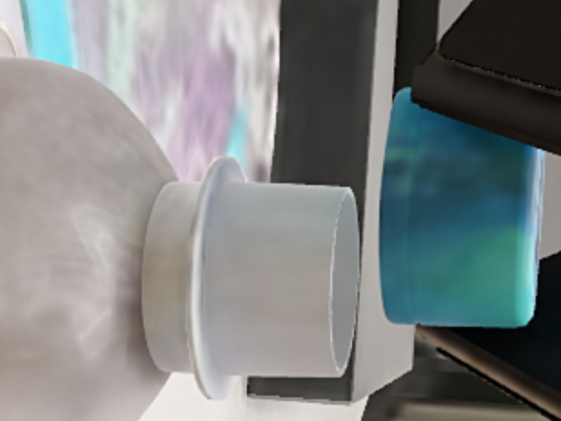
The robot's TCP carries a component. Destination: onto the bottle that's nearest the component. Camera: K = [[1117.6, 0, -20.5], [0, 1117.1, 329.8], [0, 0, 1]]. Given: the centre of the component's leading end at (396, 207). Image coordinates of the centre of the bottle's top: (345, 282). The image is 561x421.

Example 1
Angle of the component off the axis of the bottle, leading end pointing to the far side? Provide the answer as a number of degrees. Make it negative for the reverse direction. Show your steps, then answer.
If it were straight, the component would be seen about 84° from end-on
It's seen about 83° from end-on
Its tail end leans 84 - 83 = 1° to the near side, so its leading end points to the far side
Final answer: 1

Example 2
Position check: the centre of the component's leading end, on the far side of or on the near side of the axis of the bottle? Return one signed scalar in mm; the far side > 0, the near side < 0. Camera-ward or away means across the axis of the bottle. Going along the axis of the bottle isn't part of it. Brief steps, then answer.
Leading end at (396, 207), bottle at (345, 282)
Gap along the axis ≈ 5.3 mm
Pushed straight on, it lands at (354, 207)
Its miss has a component of 6.5 px to the far side
Scale that way ≈ 1.12 px/mm
Offset = 6.5 / 1.12 = 5.8 mm
Final answer: 5.8

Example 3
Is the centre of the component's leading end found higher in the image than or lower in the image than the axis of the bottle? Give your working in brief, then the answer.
Leading end at (396, 207), bottle at (345, 282)
Gap along the axis ≈ 5.3 mm
Pushed straight on, it lands at (354, 207)
Its miss has a component of 75.4 px toward the top of the picture
Scale that way ≈ 7.55 px/mm
Offset = 75.4 / 7.55 = 10.0 mm
Final answer: Higher
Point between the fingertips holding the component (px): (489, 247)
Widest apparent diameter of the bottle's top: 192 px
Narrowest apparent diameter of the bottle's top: 29 px
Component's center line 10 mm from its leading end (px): (478, 207)
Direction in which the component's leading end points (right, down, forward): [-0.88, -0.06, 0.46]
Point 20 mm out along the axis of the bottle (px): (514, 287)
